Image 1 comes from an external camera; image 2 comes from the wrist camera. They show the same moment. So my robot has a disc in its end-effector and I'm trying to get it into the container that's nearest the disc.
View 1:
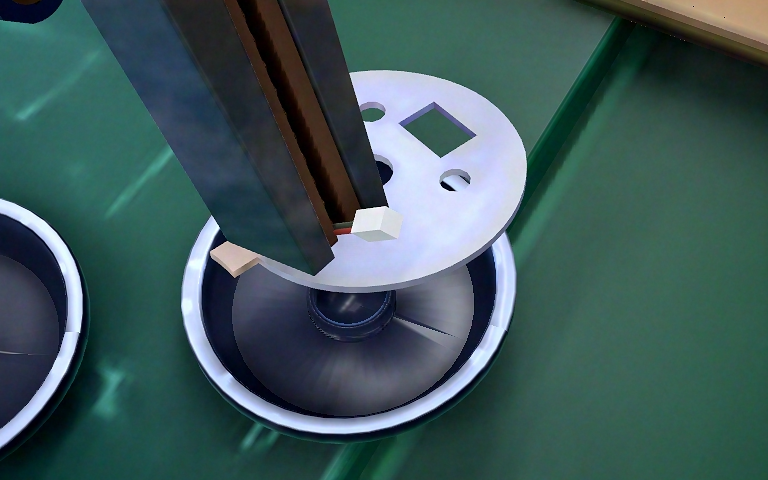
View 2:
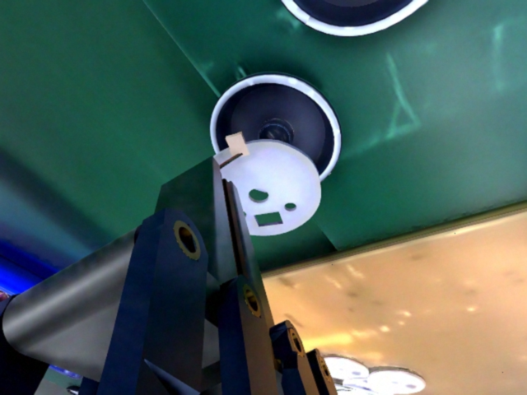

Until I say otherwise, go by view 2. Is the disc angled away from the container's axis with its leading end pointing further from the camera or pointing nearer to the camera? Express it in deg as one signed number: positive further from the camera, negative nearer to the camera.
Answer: -1
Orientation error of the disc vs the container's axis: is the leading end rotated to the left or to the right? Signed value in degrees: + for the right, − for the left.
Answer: -9
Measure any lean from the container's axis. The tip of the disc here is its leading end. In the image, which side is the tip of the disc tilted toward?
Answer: Left
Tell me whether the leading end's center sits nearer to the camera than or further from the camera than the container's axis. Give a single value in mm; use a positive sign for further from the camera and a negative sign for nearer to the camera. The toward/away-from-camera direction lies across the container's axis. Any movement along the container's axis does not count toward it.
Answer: 6
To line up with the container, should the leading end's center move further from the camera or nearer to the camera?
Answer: nearer
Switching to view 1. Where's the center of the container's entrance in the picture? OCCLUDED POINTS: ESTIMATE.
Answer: [347, 279]
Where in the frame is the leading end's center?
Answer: [361, 184]
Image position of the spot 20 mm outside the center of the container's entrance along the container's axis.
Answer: [335, 225]
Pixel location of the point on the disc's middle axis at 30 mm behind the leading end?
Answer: [345, 54]
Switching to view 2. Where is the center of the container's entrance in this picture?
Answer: [273, 143]
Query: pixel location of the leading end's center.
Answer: [256, 190]
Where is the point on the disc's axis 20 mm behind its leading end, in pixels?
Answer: [251, 225]
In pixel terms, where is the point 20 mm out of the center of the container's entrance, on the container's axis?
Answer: [264, 165]
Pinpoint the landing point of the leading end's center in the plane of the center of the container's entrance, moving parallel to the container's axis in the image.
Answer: [270, 153]
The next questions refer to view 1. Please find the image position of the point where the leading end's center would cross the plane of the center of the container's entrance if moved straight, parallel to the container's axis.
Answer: [376, 271]
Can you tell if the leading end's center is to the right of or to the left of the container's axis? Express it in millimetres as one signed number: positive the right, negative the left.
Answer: 6
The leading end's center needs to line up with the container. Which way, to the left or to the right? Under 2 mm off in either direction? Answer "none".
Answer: left
